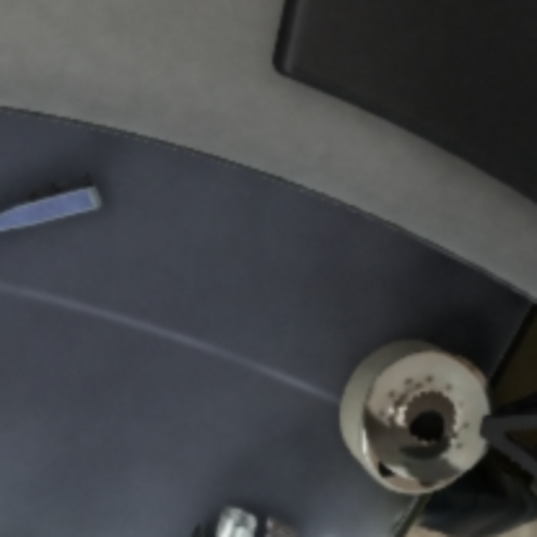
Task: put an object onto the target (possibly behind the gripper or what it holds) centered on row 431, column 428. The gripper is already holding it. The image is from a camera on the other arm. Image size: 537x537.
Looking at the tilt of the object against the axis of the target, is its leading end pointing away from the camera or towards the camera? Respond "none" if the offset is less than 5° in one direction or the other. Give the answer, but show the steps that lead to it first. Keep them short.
Leading end at (431,417)
10 mm back along its center line: (437,425)
If it were straight, that would be at (439,425)
The difference has a component of 1.9 px towards the camera
At about 1.25 px/mm, that's 1.9 / 1.25 = 1.5 mm
Its rear end leans asin(1.5 / 10) = 9° that way, so its leading end points away from the camera
So: away

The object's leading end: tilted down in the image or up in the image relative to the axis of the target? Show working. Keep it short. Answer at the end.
Leading end at (431,417)
10 mm back along its center line: (437,425)
If it were straight, that would be at (439,425)
The difference has a component of 1.9 px down in the image
At about 1.49 px/mm, that's 1.9 / 1.49 = 1.3 mm
Its rear end leans asin(1.3 / 10) = 7° that way, so its leading end points up in the image
So: up
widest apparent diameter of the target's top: 139 px
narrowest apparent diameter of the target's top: 115 px
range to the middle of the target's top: 62.9 cm
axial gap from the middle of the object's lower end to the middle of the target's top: 26.3 mm
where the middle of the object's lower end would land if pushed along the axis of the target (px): (408,396)
